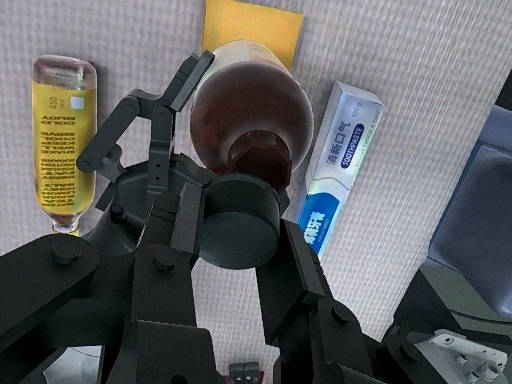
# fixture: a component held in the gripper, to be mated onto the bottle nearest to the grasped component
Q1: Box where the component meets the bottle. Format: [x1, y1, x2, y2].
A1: [170, 100, 350, 280]
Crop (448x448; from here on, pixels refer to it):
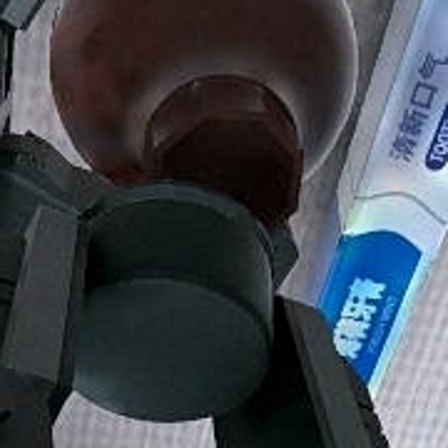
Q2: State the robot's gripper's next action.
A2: Tilt the component's tail end 8° right and 12° towards the camera, pivoting on its leading end. Move the component 9.9 mm right and 6.7 mm towards the camera. Then push it straight on.
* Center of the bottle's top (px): (227, 180)
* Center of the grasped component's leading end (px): (170, 263)
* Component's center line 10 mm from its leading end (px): (164, 314)
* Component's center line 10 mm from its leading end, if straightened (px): (172, 301)
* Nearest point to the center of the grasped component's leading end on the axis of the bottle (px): (234, 211)
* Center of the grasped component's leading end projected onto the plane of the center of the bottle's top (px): (167, 228)
